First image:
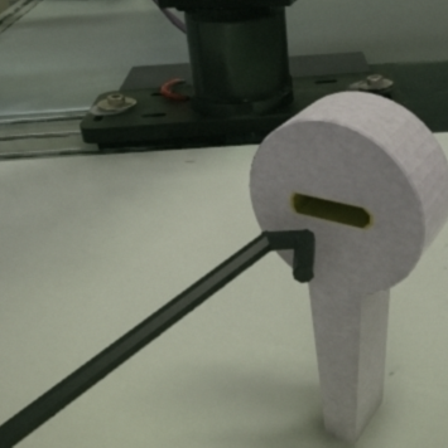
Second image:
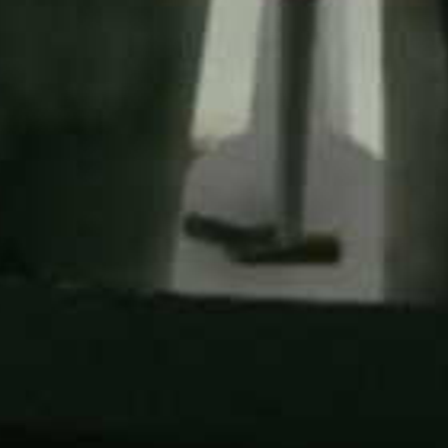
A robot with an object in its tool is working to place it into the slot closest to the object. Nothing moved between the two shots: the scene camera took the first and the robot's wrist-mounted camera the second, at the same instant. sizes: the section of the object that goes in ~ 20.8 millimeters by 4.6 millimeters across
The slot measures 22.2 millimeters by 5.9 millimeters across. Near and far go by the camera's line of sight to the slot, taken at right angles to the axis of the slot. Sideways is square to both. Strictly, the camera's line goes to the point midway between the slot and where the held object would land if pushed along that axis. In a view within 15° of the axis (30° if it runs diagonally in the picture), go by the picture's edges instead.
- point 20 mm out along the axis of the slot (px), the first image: [291, 248]
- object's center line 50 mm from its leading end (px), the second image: [240, 142]
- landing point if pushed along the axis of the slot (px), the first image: [340, 205]
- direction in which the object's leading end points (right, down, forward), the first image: [0.70, -0.46, 0.55]
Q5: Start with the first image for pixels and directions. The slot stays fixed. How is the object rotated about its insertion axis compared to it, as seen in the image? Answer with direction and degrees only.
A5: counterclockwise 5 degrees
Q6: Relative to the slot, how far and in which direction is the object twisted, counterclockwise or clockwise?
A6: It's twisted 5° counterclockwise.
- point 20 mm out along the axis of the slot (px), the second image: [253, 230]
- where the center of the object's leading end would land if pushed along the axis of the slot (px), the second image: [267, 260]
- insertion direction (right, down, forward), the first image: [0.52, -0.38, 0.77]
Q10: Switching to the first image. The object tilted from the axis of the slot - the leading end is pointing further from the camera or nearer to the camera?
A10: nearer
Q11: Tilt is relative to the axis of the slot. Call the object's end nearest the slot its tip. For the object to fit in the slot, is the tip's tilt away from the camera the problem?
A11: No
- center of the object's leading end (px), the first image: [311, 234]
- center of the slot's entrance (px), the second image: [282, 249]
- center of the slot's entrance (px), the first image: [330, 210]
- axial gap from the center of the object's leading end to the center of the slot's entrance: 15 mm
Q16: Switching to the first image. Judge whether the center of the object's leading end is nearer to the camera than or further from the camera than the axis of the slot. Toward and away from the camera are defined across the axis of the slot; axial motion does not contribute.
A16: nearer
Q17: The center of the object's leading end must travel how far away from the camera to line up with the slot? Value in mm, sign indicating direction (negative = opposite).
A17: 3
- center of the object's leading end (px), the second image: [244, 246]
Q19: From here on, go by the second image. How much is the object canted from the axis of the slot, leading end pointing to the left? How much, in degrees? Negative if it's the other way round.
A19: 15
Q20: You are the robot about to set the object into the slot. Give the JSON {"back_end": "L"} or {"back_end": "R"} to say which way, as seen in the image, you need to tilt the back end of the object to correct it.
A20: {"back_end": "L"}
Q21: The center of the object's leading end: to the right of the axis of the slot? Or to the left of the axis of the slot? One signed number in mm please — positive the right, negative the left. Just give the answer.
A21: -3
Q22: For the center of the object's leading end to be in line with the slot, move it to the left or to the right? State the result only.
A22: right
